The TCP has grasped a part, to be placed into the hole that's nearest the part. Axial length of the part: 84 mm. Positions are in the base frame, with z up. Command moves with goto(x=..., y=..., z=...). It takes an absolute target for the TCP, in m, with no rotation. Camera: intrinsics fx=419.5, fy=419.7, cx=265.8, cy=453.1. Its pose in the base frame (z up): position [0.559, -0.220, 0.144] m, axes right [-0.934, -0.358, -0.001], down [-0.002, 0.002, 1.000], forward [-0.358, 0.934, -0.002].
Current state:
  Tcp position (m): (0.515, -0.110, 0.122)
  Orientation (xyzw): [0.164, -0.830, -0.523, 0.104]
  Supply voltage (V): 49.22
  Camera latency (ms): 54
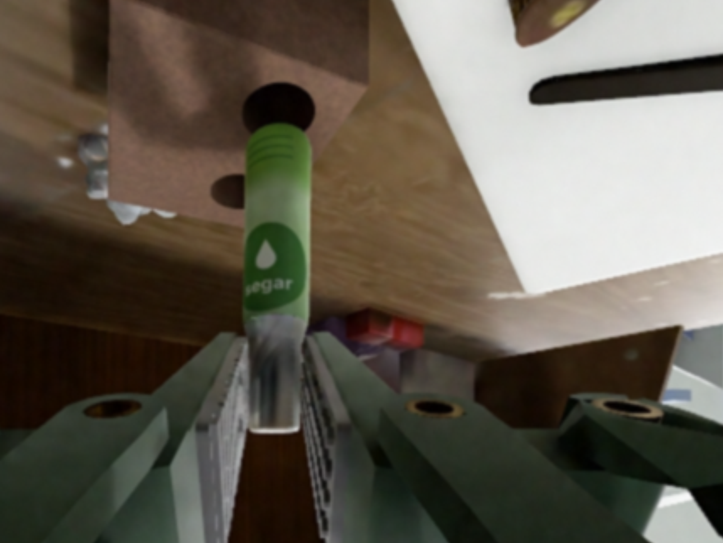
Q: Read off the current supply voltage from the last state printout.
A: 49.22 V
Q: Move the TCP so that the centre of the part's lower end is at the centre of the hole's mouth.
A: goto(x=0.516, y=-0.113, z=0.115)
